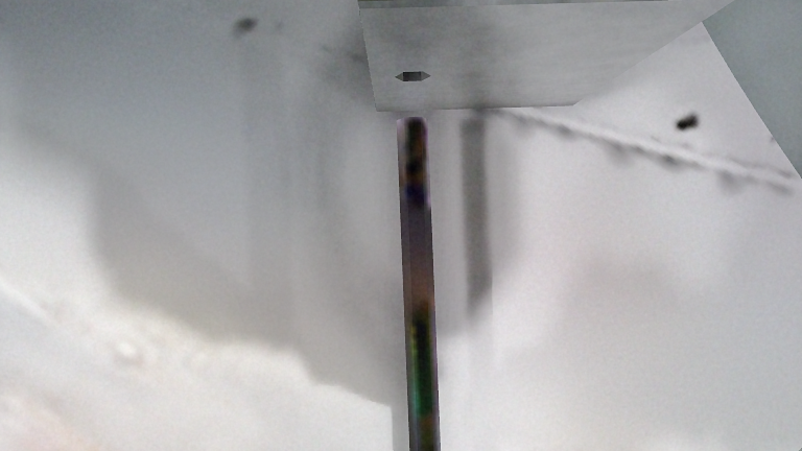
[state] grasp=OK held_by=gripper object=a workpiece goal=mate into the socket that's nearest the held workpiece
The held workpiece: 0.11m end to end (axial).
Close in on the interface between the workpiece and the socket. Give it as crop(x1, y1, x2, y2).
crop(250, 0, 550, 300)
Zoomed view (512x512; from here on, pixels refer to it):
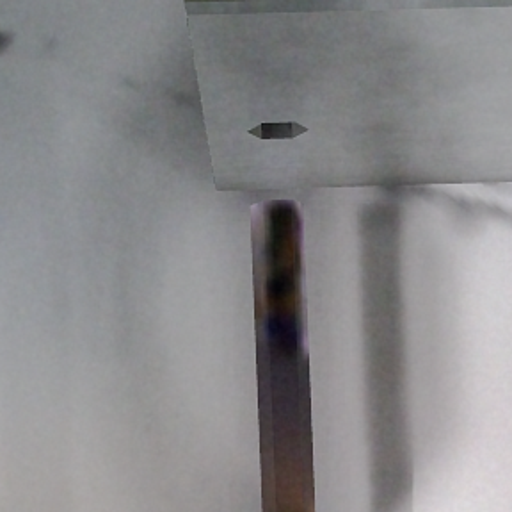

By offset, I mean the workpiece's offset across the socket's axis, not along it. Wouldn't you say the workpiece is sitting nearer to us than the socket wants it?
No

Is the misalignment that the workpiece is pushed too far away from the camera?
Yes

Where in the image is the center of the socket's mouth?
(278, 130)

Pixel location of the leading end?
(276, 204)

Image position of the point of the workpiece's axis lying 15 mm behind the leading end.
(282, 352)

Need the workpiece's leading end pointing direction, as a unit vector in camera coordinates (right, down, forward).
[-0.04, -1.00, 0.00]

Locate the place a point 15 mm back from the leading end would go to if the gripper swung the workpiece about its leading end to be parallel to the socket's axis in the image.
(281, 352)

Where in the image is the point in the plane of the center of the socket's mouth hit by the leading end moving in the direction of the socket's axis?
(274, 140)

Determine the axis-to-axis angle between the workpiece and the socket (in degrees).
0
